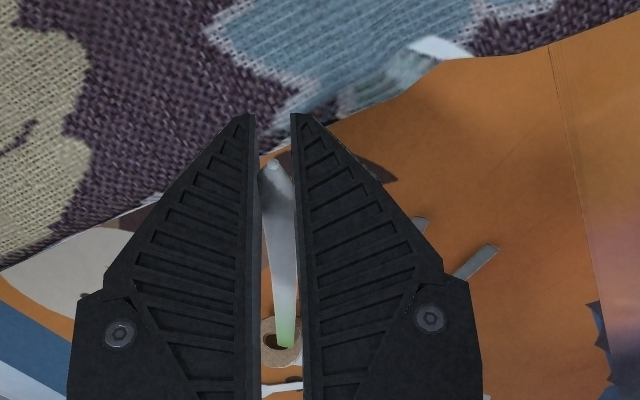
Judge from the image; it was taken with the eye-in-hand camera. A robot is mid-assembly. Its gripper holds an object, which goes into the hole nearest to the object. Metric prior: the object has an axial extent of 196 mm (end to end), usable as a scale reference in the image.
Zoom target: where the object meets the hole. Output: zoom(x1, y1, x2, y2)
zoom(230, 300, 330, 400)
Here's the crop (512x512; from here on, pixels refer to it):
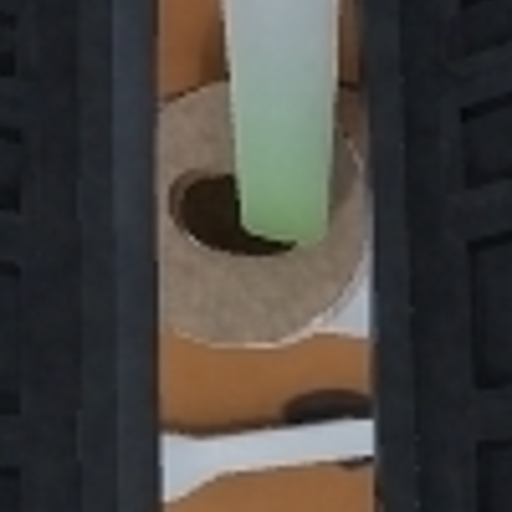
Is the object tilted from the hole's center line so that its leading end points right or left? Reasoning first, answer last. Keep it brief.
Leading end at (283, 229)
50 mm back along its center line: (276, 120)
If it were straight, that would be at (248, 204)
The difference has a component of 26.1 px right
At about 12.01 px/mm, that's 26.1 / 12.01 = 2.2 mm
Its rear end leans asin(2.2 / 50) = 3° that way, so its leading end points left
=> Left
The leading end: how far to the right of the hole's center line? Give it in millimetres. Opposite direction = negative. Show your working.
Leading end at (283, 229), hole at (238, 211)
Gap along the axis ≈ 1.4 mm
Pushed straight in, it lands at (284, 229)
Its miss has a component of 46.4 px right
Scale that way ≈ 10.04 px/mm
Offset = 46.4 / 10.04 = 4.6 mm
=> 4.6
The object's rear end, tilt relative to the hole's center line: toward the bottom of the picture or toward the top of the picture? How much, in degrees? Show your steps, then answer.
Leading end at (283, 229)
50 mm back along its center line: (276, 120)
If it were straight, that would be at (248, 204)
The difference has a component of 84.9 px toward the top of the picture
At about 12.3 px/mm, that's 84.9 / 12.3 = 6.9 mm
Its rear end leans asin(6.9 / 50) = 8° that way, so its leading end points toward the bottom of the picture
=> 8° up
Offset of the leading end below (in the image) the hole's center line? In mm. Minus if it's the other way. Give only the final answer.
1.7
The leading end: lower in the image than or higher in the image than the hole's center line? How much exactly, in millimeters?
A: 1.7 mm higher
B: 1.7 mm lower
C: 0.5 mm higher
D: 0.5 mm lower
B
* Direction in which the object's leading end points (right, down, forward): [-0.04, 0.41, 0.91]
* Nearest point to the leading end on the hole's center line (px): (237, 211)
